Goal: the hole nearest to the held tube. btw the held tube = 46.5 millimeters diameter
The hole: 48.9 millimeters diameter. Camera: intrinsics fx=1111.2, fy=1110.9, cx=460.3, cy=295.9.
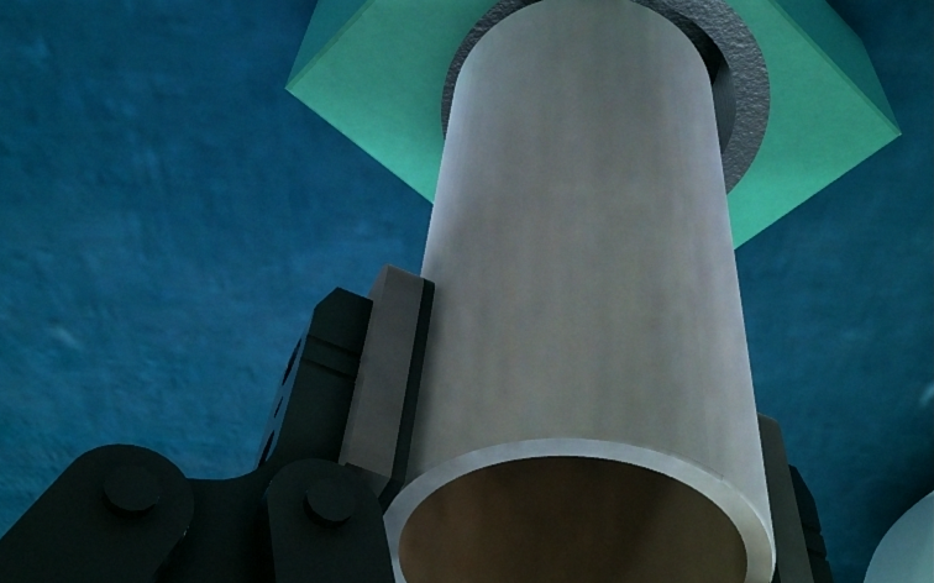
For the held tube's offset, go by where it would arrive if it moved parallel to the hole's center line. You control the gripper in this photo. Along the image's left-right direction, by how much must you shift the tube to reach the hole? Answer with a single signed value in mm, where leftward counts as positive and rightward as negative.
-4 mm

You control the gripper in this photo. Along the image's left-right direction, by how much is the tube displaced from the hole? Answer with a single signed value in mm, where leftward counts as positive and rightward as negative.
+4 mm

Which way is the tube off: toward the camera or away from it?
Toward the camera, 5 mm.

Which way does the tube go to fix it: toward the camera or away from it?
Away from the camera, 5 mm.

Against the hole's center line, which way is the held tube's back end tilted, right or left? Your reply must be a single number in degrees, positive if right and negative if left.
-1

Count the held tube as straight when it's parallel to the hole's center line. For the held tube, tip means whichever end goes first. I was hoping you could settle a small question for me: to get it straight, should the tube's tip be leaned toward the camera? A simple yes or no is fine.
No

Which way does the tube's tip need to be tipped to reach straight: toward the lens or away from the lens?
Away from the lens, by 2°.

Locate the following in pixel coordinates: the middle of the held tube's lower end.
(580,113)

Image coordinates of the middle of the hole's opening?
(602,118)

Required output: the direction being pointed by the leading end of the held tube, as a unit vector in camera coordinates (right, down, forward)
[0.09, -0.67, 0.74]

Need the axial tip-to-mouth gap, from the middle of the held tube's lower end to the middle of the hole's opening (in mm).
6 mm

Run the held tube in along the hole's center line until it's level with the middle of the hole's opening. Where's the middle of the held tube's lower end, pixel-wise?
(580,95)
